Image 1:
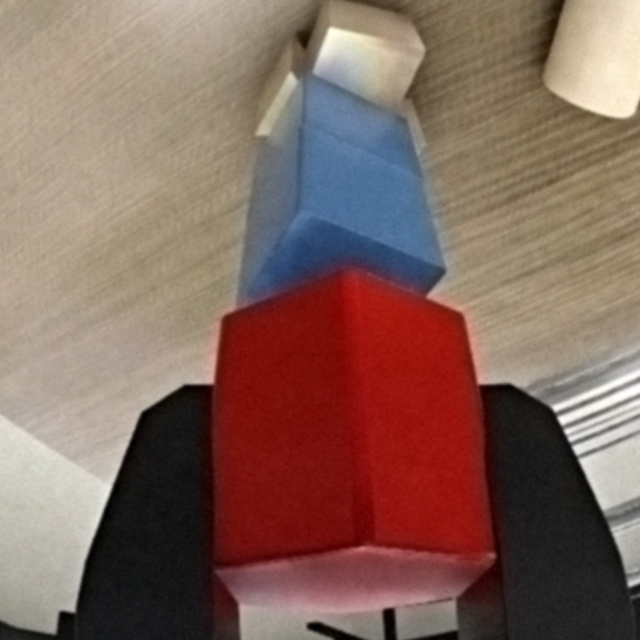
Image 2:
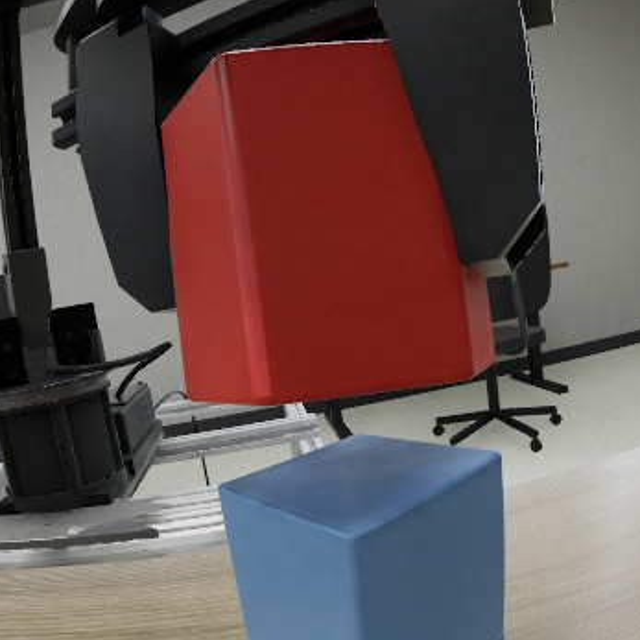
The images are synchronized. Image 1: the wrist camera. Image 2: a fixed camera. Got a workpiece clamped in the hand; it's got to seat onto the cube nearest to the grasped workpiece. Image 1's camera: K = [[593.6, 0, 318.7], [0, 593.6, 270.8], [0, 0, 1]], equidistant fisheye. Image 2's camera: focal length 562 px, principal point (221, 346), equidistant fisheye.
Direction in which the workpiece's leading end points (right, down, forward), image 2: [0.12, 0.99, -0.02]
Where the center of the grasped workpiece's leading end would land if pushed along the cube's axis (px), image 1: (340, 305)
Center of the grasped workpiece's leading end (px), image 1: (342, 353)
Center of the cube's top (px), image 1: (337, 298)
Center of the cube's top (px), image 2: (355, 469)

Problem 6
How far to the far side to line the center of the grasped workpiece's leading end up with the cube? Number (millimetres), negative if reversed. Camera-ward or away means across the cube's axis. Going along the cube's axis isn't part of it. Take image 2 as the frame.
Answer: -2

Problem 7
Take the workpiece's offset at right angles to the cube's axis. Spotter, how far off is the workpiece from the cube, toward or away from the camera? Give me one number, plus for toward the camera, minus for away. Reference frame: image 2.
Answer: -2 mm
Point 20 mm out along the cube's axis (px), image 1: (341, 383)
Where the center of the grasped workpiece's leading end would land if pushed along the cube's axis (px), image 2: (357, 465)

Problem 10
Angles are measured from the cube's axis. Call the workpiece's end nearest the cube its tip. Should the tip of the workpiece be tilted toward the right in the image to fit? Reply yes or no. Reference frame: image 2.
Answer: yes

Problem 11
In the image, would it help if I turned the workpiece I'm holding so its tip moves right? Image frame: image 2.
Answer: Yes
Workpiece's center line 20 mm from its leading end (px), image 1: (346, 459)
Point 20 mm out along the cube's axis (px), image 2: (334, 328)

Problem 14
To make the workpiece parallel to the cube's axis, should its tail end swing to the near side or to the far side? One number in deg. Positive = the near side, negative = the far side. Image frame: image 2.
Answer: 6.5

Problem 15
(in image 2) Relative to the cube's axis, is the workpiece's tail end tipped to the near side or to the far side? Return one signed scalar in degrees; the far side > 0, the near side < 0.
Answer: 6.5

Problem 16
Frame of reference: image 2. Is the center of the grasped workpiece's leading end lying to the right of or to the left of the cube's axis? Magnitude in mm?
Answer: 0 mm
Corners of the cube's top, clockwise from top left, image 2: (212, 483), (358, 428), (505, 448), (350, 537)
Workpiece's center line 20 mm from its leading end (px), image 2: (327, 241)
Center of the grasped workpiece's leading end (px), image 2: (345, 384)
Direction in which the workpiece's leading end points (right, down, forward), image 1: [-0.01, -0.74, 0.67]
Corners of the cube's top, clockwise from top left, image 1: (297, 208), (451, 271), (368, 367), (231, 322)
